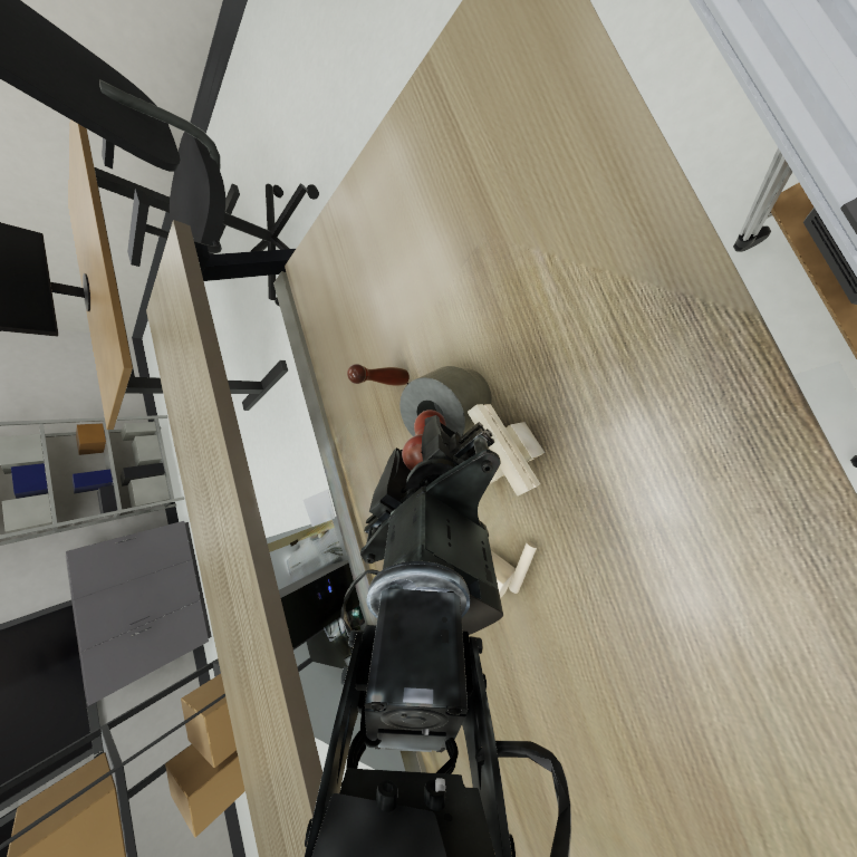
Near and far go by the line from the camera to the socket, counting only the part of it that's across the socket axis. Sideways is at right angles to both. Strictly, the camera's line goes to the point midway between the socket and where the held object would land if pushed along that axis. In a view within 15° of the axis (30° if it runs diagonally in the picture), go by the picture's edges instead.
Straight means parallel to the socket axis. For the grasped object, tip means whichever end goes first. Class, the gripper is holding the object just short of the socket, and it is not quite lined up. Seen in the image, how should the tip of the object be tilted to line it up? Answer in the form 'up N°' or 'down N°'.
down 17.2°
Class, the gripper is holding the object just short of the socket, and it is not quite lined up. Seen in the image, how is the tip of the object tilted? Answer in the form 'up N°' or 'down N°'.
up 17.2°
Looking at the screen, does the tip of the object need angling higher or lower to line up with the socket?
Lower
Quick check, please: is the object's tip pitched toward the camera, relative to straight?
No
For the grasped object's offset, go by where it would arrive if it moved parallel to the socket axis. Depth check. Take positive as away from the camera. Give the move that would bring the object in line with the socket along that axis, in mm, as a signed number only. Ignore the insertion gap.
+3
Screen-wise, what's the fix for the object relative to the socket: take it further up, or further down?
Take it further up on the screen.
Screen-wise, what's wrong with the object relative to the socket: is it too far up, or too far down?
It's too far down on the screen.
